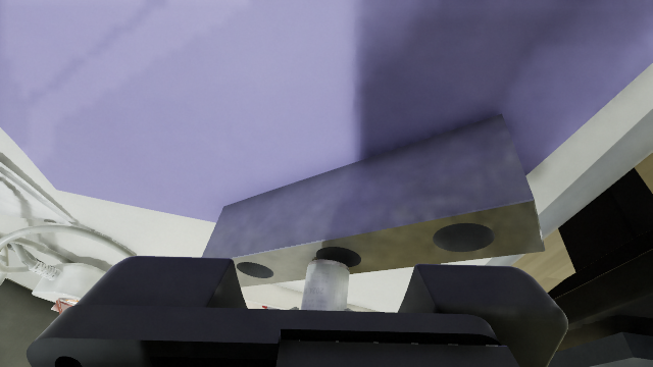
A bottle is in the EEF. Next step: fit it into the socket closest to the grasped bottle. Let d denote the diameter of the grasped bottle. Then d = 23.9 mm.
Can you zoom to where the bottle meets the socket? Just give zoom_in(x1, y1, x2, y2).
zoom_in(280, 240, 390, 350)
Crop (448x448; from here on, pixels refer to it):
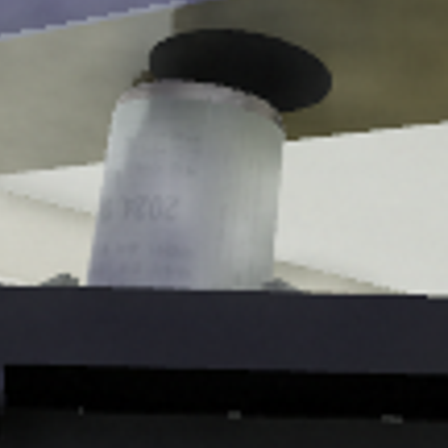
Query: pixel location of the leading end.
(201, 106)
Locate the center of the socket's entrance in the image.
(239, 73)
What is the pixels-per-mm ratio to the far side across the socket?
3.2
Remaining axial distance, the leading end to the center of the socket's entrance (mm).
1.8 mm
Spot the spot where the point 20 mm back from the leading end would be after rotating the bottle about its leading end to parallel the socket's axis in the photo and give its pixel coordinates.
(180, 251)
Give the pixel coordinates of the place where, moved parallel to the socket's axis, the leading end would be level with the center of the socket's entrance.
(203, 94)
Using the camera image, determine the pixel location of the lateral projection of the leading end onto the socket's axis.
(237, 86)
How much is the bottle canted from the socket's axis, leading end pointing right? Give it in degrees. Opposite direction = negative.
-1
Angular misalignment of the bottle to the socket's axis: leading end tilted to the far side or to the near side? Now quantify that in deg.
near side, 6°
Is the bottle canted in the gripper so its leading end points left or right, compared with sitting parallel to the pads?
right
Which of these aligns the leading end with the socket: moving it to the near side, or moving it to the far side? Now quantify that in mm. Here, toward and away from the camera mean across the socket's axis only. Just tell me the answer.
near side, 8.1 mm
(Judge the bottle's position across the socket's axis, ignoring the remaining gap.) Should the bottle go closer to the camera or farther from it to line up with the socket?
Closer
